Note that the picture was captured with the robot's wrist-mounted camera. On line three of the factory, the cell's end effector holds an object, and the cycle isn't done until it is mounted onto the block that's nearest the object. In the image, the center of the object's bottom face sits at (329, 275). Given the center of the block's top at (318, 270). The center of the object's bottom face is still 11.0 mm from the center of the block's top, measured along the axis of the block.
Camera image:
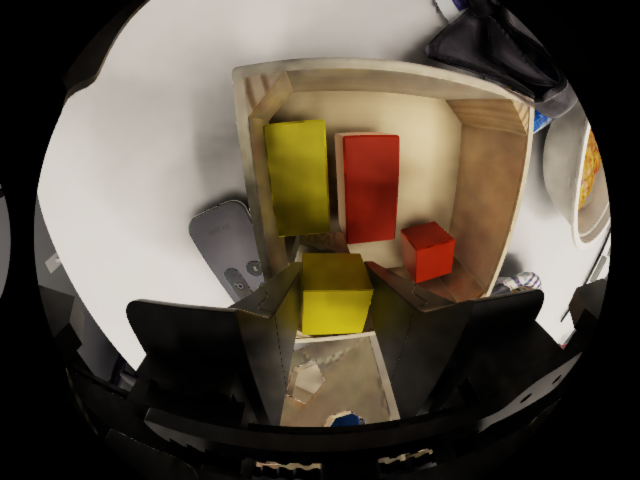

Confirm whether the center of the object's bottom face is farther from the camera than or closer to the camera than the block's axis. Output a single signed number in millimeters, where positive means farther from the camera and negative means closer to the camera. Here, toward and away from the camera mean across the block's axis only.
-3.8
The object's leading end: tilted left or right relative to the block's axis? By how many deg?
0°
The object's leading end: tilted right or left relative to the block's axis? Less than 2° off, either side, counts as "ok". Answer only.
ok
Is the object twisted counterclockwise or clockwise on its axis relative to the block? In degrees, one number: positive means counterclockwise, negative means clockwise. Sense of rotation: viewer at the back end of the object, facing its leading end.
13
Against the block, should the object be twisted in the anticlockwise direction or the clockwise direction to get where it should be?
clockwise
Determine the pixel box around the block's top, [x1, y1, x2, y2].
[287, 243, 351, 293]
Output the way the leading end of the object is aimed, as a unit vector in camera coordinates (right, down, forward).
[-0.08, -0.50, 0.86]
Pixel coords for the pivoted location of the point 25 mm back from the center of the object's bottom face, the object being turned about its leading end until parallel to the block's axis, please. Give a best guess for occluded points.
(335, 310)
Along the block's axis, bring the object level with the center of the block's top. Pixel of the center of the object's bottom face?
(327, 264)
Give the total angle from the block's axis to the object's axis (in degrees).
2°
